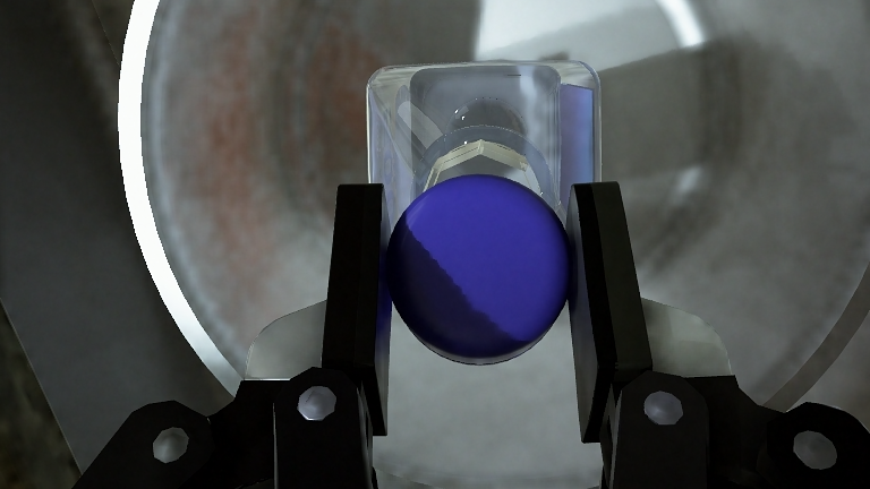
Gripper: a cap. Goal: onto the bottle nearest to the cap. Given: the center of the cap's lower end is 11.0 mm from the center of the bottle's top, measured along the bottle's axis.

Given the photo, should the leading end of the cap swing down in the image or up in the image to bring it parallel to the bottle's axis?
Up

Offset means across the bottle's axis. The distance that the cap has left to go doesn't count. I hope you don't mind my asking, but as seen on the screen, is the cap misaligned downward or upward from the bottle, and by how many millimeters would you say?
Downward, 11 mm

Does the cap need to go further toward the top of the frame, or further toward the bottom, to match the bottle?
Further toward the top
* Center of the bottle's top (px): (480, 213)
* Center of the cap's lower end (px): (478, 280)
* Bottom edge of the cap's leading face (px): (477, 365)
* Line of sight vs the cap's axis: 8 degrees
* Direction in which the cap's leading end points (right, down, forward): [0.05, 0.18, 0.98]
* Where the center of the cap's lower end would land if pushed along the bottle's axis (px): (479, 266)
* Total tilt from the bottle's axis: 23 degrees
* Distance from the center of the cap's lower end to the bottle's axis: 11 mm
